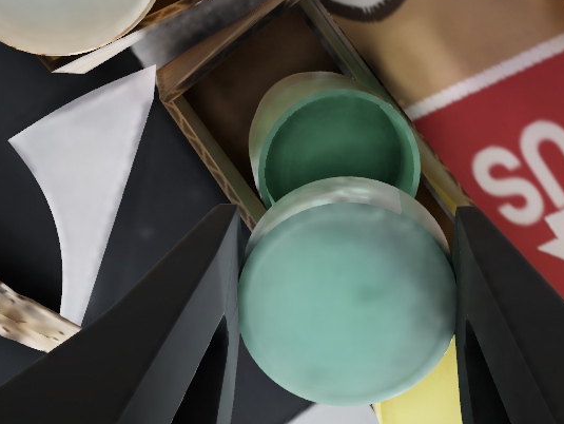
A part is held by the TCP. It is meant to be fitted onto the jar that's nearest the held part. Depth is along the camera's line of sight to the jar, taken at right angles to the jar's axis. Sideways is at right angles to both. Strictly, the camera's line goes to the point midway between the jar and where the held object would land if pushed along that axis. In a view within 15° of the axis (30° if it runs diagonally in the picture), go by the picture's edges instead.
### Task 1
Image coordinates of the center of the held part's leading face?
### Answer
(347, 275)
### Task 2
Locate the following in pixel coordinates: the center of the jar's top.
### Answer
(340, 170)
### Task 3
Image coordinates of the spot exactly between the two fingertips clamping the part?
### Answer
(347, 239)
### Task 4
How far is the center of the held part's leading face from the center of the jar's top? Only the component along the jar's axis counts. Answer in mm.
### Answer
Unclear when looking along the axis: probably 3 to 17 mm. A side view would help.
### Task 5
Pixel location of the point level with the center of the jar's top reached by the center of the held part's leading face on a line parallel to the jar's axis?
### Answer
(340, 259)
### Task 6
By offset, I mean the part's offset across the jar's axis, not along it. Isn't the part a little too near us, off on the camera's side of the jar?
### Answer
No
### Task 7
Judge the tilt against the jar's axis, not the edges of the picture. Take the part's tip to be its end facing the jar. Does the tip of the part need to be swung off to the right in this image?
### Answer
No.
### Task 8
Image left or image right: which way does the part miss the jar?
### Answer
Image left
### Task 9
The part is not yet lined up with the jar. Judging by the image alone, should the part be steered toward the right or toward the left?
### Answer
Toward the right
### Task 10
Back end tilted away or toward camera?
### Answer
away
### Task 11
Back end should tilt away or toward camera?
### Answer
toward
